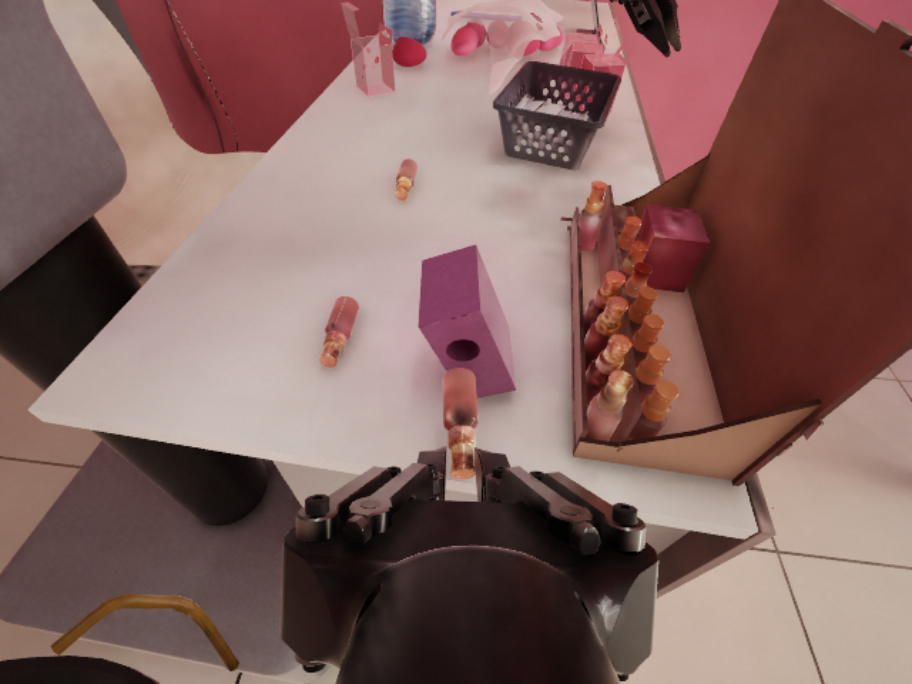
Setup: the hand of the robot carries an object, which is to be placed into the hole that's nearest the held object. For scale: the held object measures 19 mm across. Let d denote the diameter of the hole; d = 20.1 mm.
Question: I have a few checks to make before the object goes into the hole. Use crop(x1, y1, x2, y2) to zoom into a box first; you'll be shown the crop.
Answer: crop(360, 310, 560, 510)
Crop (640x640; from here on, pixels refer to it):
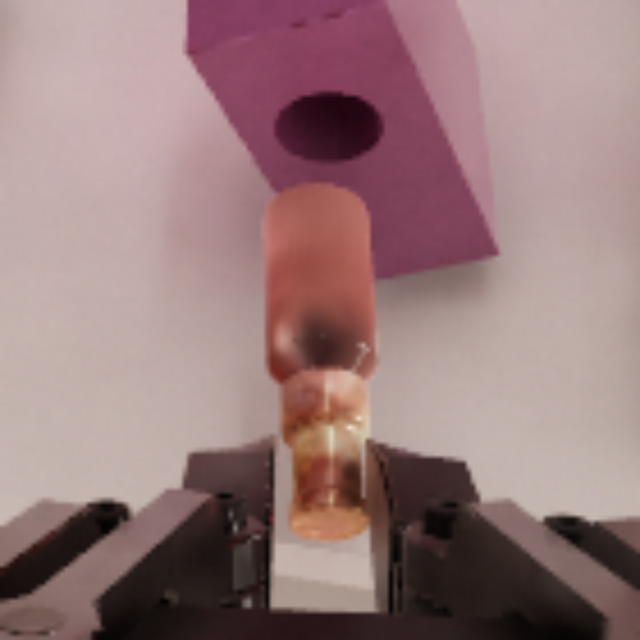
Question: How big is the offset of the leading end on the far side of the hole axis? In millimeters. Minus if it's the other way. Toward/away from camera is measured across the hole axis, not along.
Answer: 6.7
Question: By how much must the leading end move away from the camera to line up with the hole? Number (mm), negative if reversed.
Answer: -6.7
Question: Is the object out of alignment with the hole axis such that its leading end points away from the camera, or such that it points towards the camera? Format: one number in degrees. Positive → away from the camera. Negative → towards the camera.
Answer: -1
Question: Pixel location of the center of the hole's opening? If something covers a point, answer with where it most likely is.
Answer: (328, 128)
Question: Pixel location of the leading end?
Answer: (315, 209)
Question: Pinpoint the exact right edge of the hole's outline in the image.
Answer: (384, 127)
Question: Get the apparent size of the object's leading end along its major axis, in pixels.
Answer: 103 px
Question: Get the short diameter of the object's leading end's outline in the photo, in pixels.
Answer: 59 px
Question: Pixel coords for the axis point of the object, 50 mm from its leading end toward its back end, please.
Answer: (326, 471)
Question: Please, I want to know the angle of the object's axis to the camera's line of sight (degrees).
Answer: 55°
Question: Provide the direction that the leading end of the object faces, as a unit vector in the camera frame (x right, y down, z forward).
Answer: [-0.03, -0.77, 0.64]
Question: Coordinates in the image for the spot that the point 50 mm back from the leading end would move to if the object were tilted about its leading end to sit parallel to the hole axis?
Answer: (320, 469)
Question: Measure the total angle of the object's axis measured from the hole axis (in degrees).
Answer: 1°
